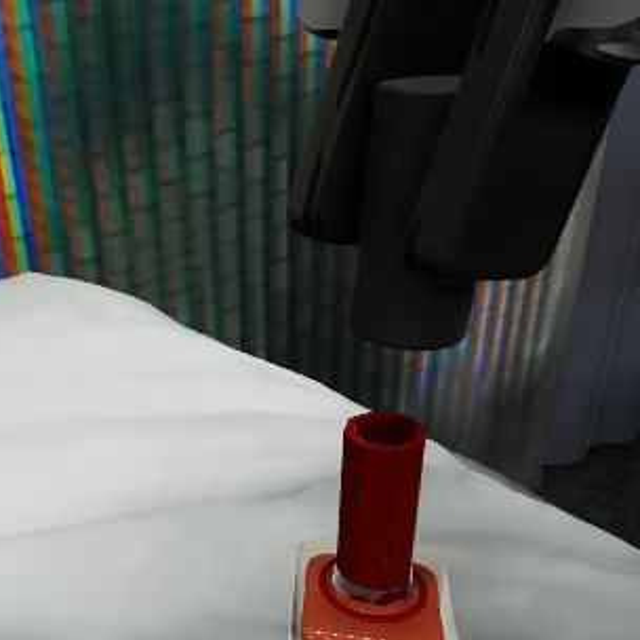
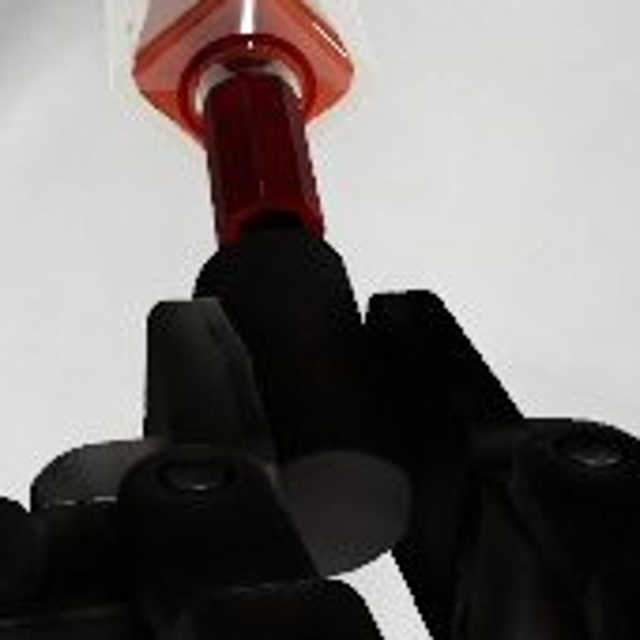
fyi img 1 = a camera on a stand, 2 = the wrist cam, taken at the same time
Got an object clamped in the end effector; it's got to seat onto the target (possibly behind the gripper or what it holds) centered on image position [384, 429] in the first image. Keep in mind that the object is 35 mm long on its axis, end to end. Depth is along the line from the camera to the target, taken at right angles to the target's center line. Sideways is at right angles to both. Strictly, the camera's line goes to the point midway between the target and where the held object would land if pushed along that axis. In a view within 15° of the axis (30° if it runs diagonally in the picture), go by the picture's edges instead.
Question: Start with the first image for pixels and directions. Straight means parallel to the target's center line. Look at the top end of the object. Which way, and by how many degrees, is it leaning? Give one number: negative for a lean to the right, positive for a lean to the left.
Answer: -3°
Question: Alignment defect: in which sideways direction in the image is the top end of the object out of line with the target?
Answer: Right
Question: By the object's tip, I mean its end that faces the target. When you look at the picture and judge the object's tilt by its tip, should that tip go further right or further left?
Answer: The tip should go further right.
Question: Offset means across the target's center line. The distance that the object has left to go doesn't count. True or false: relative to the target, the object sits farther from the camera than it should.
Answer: True
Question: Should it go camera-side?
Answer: Yes.
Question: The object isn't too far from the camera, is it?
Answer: Yes, it is.
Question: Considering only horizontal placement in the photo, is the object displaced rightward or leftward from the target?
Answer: It's displaced rightward.
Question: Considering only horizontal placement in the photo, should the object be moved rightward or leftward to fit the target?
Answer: It should be moved leftward.
